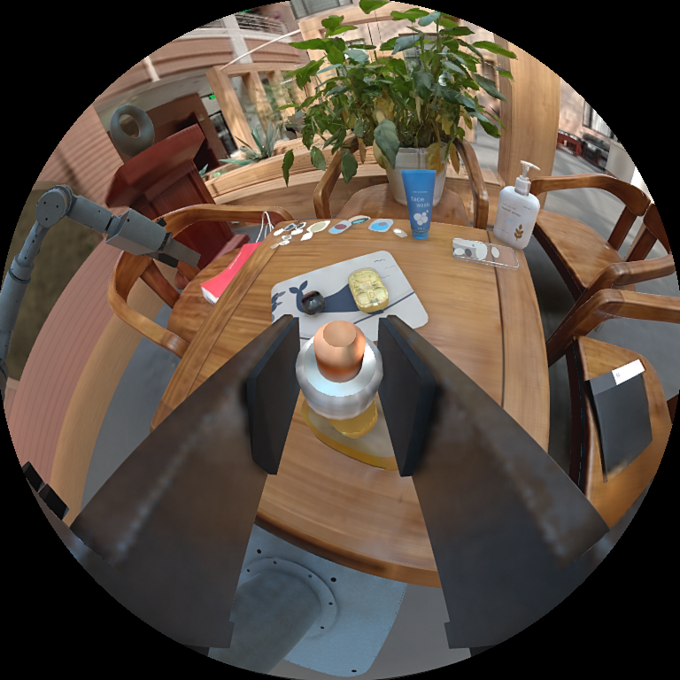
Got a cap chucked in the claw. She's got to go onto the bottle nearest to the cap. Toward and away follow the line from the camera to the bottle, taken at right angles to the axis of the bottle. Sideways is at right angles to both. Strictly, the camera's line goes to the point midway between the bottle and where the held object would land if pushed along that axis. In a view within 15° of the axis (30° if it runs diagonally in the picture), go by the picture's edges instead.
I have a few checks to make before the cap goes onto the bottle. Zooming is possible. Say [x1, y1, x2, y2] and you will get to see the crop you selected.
[280, 320, 430, 470]
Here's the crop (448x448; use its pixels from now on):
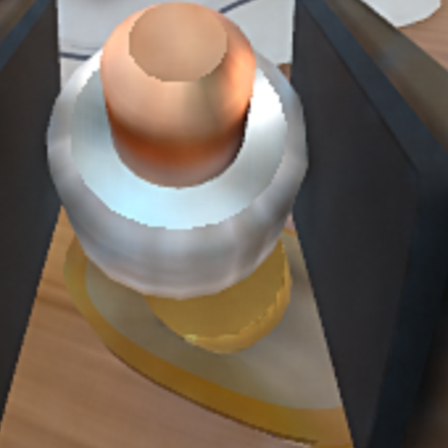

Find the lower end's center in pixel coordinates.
[178, 190]

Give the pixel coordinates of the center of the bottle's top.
[210, 264]

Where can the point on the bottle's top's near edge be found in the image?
[249, 326]

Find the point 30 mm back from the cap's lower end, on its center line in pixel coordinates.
[177, 75]

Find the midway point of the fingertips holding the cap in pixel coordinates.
[177, 93]

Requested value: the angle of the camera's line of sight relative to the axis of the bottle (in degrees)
19 deg

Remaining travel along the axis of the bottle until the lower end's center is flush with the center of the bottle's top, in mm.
25 mm

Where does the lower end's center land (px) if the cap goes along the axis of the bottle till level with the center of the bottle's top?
[209, 243]

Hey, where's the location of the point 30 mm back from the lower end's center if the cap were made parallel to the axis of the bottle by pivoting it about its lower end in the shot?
[114, 82]

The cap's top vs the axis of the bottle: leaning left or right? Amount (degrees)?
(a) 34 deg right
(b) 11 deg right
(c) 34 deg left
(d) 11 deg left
b

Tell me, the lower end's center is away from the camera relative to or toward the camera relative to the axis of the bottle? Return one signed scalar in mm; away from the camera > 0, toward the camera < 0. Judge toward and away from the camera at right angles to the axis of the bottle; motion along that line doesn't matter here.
3
